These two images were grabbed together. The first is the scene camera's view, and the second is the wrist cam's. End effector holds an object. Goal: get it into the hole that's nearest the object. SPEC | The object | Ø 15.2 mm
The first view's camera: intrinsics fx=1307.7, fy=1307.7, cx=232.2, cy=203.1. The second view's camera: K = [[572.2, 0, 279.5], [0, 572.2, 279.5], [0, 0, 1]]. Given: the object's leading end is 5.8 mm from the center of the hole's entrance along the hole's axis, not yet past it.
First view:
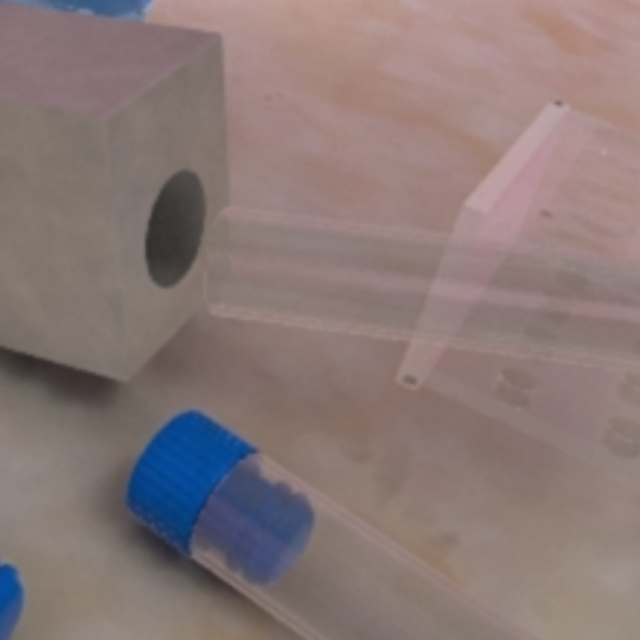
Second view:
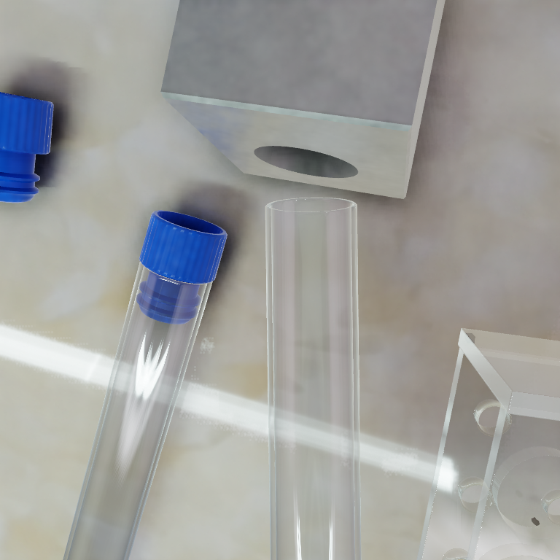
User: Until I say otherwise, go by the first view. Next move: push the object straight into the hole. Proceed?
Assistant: No. Swing the object's back end 5° down in the image and 11° towards the camera, pivoting on its leading end. Shift the object 3 mm up in the image and 4 mm towards the camera. Then slide it straight in.
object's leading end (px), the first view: (219, 260)
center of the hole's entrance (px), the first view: (176, 229)
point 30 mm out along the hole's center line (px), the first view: (377, 273)
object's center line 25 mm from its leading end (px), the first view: (396, 283)
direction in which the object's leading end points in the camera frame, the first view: [-0.96, -0.12, 0.24]
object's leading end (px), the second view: (310, 205)
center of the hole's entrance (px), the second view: (305, 163)
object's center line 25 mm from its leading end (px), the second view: (312, 356)
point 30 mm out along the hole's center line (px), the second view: (268, 347)
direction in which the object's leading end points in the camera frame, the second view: [-0.01, -1.00, 0.03]
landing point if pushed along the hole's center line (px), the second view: (317, 171)
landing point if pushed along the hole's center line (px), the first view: (183, 251)

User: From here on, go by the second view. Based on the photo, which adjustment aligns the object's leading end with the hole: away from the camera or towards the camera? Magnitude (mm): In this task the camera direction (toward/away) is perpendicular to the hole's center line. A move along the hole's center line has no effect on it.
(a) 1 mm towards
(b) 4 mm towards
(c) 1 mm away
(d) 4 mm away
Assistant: b

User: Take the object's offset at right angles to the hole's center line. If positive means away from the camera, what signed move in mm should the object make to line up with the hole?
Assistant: -4 mm

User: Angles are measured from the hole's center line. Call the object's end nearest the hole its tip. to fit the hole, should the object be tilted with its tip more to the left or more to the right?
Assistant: right

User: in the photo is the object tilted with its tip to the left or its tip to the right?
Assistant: left
